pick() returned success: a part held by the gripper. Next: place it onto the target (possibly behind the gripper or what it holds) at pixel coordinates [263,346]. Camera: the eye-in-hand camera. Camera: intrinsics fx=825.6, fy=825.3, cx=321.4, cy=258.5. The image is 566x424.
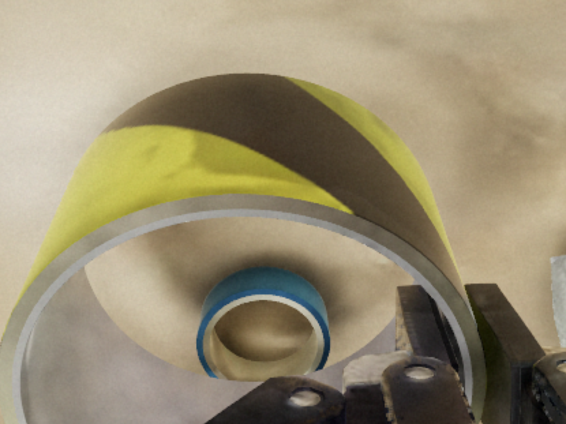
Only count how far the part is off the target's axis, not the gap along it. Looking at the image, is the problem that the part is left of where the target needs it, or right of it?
It's left of it.

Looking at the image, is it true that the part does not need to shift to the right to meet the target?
No

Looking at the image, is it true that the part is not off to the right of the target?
Yes

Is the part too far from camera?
No

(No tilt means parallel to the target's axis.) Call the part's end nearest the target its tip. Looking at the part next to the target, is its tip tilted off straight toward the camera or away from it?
Its tip is tilted off toward the camera.

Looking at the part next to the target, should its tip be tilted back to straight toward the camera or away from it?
Its tip should be tilted back away from the camera.

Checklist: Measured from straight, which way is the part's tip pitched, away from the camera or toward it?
The tip is pitched 4° toward the camera.
